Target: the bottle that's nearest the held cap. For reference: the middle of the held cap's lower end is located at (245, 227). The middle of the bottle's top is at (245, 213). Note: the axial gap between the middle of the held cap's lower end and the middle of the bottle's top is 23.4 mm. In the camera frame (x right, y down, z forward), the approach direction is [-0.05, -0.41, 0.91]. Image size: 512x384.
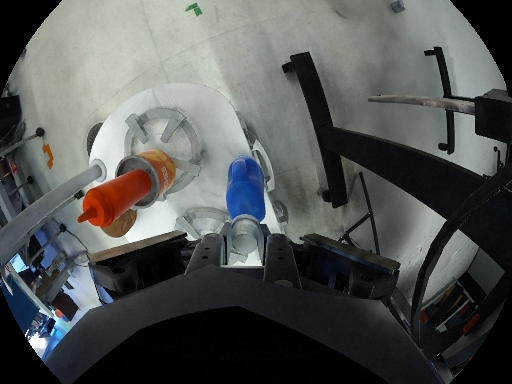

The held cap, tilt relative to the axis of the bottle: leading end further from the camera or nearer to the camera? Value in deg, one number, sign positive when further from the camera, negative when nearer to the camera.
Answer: +3
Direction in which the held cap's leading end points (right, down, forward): [-0.03, -0.35, 0.93]
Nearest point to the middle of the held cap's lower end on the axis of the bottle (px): (245, 227)
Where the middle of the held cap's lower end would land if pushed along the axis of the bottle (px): (245, 213)
